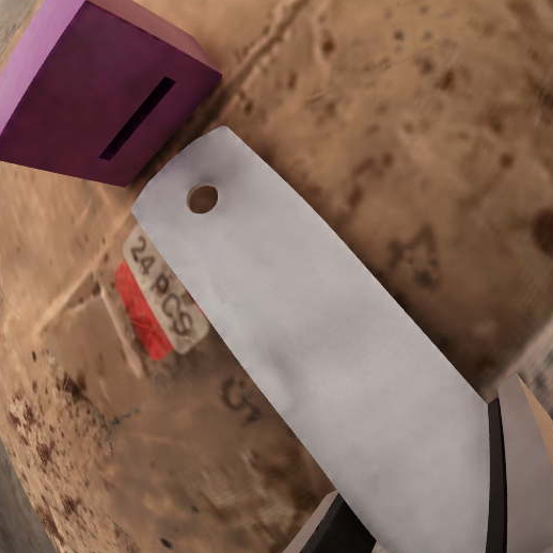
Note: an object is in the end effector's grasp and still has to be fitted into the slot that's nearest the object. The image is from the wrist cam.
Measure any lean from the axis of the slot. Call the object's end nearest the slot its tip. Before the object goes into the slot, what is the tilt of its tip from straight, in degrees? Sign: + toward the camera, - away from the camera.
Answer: -4°

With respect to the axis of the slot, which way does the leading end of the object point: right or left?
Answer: left

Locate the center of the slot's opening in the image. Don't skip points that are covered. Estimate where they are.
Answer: (135, 121)

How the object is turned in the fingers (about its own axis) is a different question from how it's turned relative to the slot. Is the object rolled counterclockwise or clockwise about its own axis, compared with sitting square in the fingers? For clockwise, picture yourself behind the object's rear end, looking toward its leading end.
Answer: clockwise

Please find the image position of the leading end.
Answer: (173, 160)

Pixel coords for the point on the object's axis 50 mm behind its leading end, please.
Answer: (298, 312)

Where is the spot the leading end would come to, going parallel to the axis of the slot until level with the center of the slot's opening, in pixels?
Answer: (141, 99)

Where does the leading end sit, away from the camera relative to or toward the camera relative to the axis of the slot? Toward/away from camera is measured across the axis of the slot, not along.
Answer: toward

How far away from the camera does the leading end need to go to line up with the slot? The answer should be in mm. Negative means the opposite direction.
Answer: 7.4

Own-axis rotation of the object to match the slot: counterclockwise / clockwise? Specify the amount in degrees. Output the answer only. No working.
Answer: counterclockwise, 20 degrees

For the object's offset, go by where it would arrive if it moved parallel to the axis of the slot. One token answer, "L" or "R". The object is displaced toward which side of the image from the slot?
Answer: R

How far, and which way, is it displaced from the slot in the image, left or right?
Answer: 4.6 mm right
